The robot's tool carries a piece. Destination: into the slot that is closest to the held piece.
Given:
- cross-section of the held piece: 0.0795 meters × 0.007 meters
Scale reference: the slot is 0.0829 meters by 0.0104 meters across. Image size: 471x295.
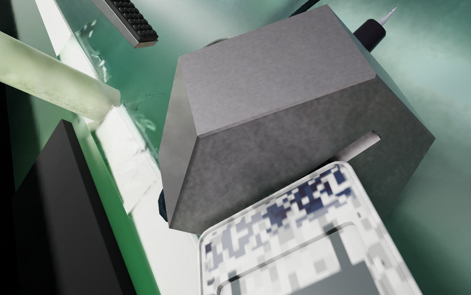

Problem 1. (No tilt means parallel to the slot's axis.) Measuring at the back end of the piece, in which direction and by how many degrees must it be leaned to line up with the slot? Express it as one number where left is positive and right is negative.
-2.6°

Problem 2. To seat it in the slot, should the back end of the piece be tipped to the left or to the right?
right

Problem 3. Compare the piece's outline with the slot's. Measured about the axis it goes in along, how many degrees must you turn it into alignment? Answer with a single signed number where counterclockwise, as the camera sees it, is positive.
+13.0 degrees

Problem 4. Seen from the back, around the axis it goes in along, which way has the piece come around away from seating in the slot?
Clockwise

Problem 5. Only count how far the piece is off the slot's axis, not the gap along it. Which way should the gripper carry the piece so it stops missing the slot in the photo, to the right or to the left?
It should carry it to the right.

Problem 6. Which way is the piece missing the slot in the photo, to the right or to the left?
It's missing it to the left.

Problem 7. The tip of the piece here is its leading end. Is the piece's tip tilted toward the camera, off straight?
No.

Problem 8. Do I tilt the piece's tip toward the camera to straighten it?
Yes.
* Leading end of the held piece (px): (269, 200)
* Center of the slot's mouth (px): (300, 185)
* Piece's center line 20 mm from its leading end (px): (277, 234)
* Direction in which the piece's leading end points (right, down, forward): [-0.11, -0.59, 0.80]
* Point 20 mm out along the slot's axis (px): (316, 222)
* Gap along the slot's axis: 4 mm
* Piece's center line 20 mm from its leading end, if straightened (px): (283, 240)
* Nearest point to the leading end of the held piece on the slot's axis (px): (303, 191)
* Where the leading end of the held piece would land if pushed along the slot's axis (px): (267, 194)
